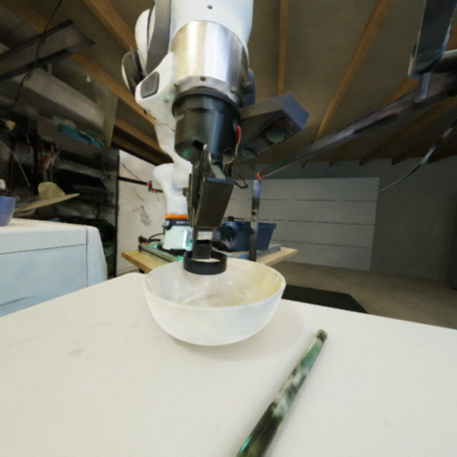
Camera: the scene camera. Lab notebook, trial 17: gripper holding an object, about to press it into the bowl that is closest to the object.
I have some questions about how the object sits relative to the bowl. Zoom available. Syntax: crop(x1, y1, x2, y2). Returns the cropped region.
crop(80, 180, 320, 420)
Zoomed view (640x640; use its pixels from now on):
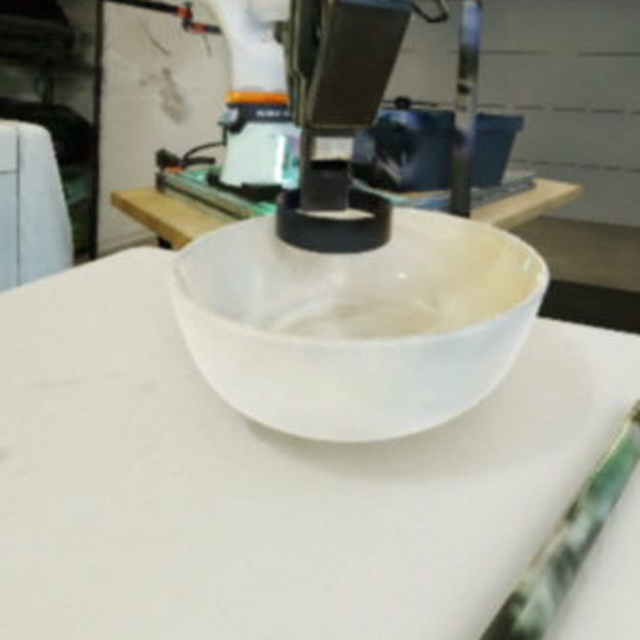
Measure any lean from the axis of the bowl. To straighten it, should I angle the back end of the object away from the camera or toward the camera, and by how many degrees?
Away from the camera, 3 degrees
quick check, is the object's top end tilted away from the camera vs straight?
no
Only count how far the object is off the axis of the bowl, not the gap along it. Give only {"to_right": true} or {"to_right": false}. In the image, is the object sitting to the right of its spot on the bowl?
{"to_right": false}
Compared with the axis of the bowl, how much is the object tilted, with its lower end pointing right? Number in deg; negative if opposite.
-3
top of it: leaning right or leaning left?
right
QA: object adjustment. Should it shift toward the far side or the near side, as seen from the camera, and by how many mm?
Near side, 15.4 mm
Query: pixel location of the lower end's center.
x=334, y=232
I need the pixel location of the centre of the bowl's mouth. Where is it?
x=362, y=249
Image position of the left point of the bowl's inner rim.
x=187, y=246
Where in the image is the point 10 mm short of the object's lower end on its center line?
x=336, y=209
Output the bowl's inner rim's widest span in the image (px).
359 px
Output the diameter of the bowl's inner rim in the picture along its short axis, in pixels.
135 px
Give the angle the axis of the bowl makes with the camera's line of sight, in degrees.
71°
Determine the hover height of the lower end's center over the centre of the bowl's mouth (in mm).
2.0 mm
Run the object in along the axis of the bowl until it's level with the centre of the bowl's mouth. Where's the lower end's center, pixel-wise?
x=333, y=236
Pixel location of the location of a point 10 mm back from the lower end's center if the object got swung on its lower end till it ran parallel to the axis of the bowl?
x=335, y=209
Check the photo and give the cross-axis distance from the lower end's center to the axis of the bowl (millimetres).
19.5 mm
